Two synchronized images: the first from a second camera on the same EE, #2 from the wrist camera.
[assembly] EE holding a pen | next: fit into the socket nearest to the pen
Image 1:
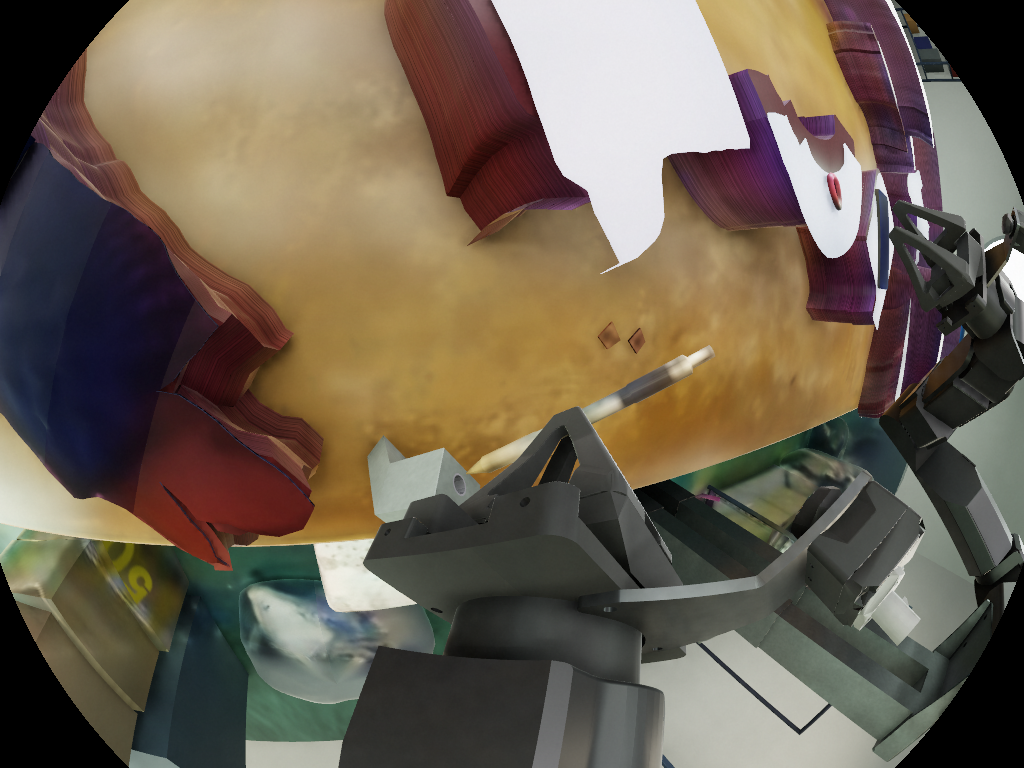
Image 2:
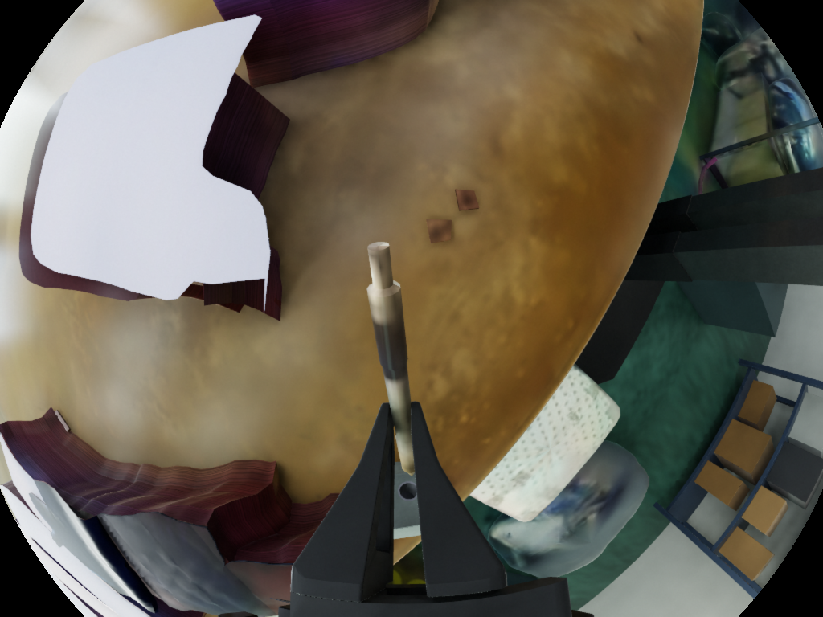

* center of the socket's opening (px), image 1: (459, 484)
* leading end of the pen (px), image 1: (466, 473)
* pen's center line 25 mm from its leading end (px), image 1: (504, 456)
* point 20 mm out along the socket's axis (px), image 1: (493, 476)
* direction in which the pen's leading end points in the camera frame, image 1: [-0.83, 0.46, 0.32]
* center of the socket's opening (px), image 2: (408, 491)
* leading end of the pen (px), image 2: (411, 475)
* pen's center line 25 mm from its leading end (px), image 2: (408, 455)
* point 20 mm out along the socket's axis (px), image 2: (411, 479)
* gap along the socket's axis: 1 mm
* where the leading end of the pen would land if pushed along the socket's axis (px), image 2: (411, 475)
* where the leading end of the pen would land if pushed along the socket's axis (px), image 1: (465, 473)
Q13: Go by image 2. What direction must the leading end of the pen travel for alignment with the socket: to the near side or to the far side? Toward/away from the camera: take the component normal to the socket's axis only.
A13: near side
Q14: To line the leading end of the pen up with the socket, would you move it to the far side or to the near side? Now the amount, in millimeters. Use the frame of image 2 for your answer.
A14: 10 mm to the near side
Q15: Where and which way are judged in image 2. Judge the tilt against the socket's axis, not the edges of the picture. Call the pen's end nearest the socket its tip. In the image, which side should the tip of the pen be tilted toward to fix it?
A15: Left
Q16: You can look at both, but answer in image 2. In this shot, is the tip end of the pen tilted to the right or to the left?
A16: It's tilted to the right.
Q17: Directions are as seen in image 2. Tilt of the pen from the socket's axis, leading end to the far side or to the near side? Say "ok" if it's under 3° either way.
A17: ok
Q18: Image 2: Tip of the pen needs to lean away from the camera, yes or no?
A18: Yes
